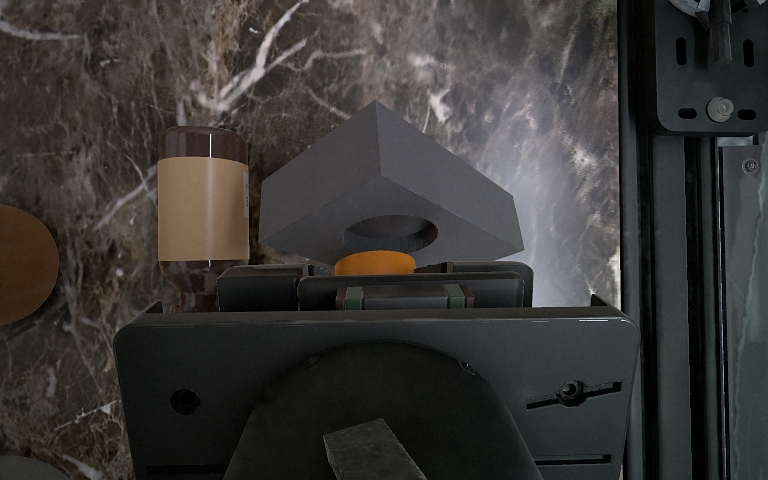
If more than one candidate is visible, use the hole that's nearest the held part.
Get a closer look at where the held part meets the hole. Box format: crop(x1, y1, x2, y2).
crop(240, 160, 480, 400)
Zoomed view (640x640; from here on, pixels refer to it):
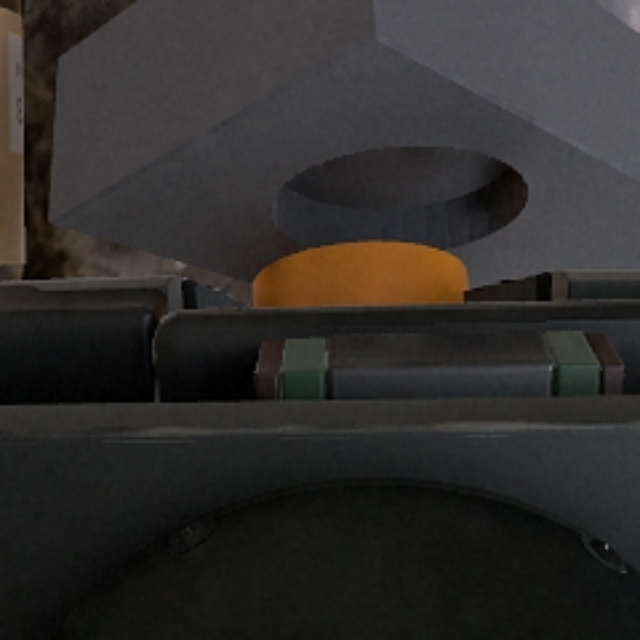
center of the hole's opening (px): [399, 207]
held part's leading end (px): [360, 283]
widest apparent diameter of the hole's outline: 258 px
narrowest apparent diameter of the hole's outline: 110 px
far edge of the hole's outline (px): [401, 256]
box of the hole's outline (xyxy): [271, 146, 529, 257]
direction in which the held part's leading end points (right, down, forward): [-0.07, -0.91, 0.40]
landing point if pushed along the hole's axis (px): [358, 253]

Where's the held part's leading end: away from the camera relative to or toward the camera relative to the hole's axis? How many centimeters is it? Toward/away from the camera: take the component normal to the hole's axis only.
away, 1.58 cm

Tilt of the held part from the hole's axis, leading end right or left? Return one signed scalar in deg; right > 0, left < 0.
0
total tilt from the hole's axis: 1°
